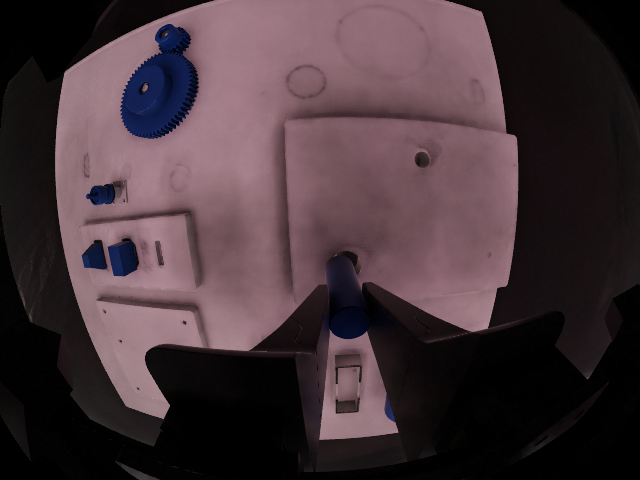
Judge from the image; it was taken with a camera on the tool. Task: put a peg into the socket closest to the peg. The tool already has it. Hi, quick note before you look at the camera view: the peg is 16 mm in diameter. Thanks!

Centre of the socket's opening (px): [345, 266]
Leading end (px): [339, 268]
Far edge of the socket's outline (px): [349, 279]
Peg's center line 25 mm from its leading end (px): [343, 291]
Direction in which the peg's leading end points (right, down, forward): [-0.02, -0.32, 0.95]
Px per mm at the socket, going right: 1.8
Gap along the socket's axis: 2.2 mm
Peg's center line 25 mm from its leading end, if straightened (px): [342, 286]
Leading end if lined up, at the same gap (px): [346, 267]
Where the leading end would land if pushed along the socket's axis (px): [338, 267]

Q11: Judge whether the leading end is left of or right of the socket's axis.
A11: Left

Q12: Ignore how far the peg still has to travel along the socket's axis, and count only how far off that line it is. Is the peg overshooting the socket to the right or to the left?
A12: left

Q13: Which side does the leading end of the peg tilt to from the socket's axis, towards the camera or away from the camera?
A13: Towards

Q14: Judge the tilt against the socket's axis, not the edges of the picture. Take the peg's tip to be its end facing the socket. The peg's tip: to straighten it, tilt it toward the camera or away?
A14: Away, by 6°.
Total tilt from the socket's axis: 6 degrees
